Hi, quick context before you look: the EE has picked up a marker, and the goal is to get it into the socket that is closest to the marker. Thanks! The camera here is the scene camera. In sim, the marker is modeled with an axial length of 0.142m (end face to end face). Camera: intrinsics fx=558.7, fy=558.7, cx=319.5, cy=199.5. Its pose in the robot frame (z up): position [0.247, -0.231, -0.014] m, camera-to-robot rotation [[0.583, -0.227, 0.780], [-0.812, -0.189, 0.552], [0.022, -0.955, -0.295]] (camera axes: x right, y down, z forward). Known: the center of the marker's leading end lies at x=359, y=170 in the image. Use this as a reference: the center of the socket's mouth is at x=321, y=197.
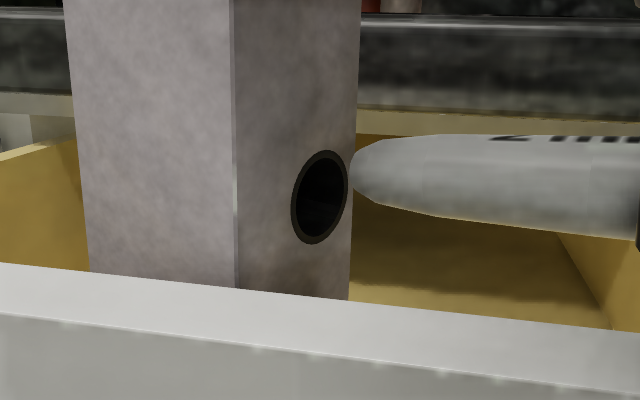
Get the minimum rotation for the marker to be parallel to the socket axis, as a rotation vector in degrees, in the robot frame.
[6, 0, 0]

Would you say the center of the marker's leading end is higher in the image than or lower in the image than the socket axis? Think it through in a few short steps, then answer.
Leading end at x=359, y=170, socket at x=321, y=197
Gap along the axis ≈ 11.1 mm
Pushed straight in, it lands at x=321, y=163
Its miss has a component of 33.7 px up in the image
Scale that way ≈ 3.96 px/mm
Offset = 33.7 / 3.96 = 8.5 mm
Answer: Higher

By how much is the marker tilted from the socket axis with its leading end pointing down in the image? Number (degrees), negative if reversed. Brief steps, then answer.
Leading end at x=359, y=170
50 mm back along its center line: x=587, y=185
If it were straight, that would be at x=584, y=211
The difference has a component of 26.3 px up in the image
At about 5.3 px/mm, that's 26.3 / 5.3 = 5.0 mm
Its rear end leans asin(5.0 / 50) = 6° that way, so its leading end points down in the image
Answer: +6

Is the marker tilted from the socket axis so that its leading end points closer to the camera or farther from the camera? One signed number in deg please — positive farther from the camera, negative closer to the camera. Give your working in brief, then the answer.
If it were straight, the marker would be seen about 60° from end-on
It's seen about 59° from end-on
Its rear end leans 60 - 59 = 1° closer to the camera, so its leading end points farther from the camera
Answer: +1

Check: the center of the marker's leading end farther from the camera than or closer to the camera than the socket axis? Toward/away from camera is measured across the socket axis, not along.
Closer

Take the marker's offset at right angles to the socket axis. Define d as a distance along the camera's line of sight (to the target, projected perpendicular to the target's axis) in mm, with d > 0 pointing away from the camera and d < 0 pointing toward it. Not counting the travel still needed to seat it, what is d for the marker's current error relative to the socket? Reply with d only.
-2.9

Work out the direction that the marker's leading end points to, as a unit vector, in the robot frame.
[-0.01, 0.99, -0.10]
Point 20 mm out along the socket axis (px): x=390, y=213
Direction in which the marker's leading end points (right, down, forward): [-0.82, -0.09, 0.57]
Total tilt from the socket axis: 6°
